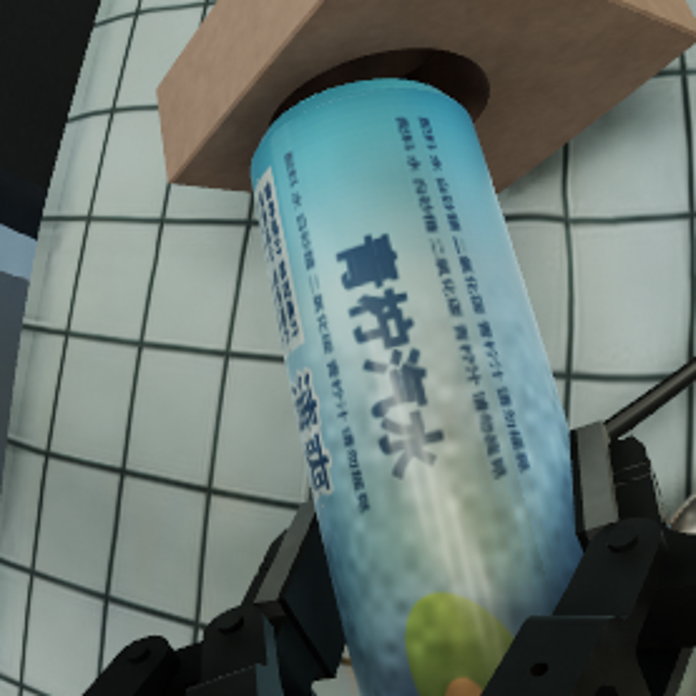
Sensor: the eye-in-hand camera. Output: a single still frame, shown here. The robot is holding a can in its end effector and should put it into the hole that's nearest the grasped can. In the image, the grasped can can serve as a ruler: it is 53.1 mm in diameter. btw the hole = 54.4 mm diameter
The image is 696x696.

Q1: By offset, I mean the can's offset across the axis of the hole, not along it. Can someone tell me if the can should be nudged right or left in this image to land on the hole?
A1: It should be nudged right.
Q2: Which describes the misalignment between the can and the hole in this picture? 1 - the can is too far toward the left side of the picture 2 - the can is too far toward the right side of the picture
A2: 1
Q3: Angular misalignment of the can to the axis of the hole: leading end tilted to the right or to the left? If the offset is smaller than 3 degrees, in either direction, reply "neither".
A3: neither
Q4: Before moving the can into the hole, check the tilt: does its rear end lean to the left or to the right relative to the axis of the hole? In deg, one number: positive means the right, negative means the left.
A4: -1
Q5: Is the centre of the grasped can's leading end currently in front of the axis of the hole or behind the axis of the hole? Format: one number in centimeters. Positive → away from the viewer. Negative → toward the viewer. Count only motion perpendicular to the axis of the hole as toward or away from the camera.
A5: 0.0
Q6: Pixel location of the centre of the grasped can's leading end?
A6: [358, 135]
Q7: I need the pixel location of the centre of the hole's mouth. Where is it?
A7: [380, 119]
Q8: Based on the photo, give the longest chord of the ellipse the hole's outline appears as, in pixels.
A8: 228 px
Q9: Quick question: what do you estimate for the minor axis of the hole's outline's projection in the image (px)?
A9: 116 px
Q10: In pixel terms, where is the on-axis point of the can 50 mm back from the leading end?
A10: [408, 335]
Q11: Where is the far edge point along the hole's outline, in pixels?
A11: [392, 168]
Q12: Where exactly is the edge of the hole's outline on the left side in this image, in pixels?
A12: [270, 149]
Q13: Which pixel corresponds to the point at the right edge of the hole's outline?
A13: [489, 88]
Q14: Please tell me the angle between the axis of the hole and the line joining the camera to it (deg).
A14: 60 degrees
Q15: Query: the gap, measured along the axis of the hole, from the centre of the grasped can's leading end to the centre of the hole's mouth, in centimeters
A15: 0.3 cm
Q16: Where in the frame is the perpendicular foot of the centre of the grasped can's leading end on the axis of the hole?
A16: [382, 128]
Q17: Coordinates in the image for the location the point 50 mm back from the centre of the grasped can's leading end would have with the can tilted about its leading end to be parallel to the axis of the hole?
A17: [412, 334]
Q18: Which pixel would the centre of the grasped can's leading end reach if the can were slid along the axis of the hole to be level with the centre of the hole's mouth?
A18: [355, 126]
